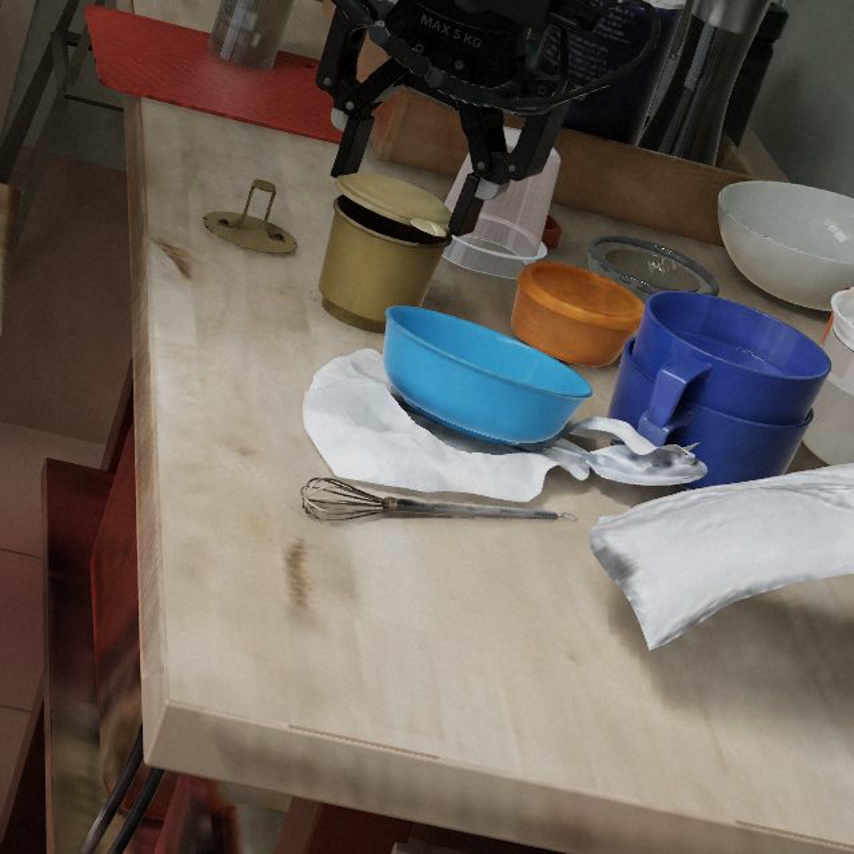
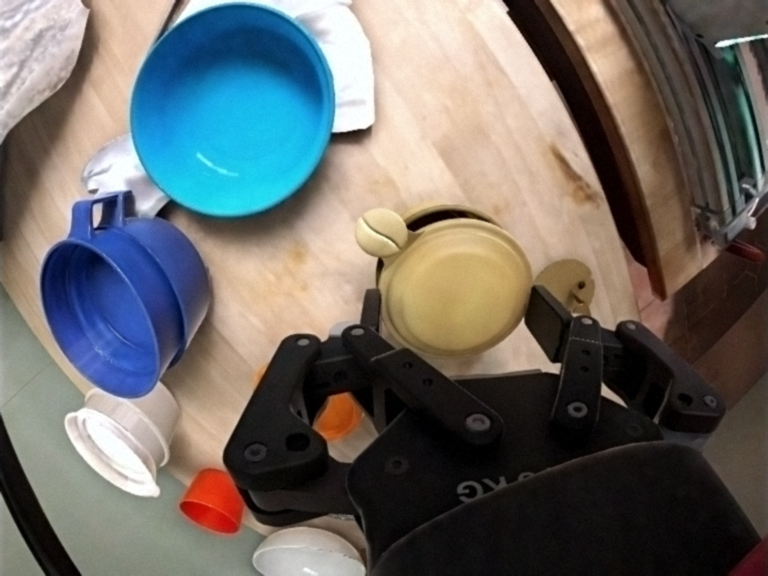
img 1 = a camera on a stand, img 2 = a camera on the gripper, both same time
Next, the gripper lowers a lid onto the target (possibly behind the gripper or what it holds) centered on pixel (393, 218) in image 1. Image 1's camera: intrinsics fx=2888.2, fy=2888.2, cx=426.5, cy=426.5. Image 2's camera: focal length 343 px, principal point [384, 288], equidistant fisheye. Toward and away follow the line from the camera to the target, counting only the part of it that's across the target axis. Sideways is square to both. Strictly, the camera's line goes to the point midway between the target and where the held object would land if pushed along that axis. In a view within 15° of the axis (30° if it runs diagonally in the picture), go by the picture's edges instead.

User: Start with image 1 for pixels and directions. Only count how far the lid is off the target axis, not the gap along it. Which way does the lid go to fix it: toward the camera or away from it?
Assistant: Toward the camera, 6.5 mm.

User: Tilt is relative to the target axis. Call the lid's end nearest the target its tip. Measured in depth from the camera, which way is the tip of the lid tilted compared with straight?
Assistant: Toward the camera

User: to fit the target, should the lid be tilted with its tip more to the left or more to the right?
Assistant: right

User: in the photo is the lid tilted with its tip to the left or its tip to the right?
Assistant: left

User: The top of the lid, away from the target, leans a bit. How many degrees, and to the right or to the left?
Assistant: 3° to the right
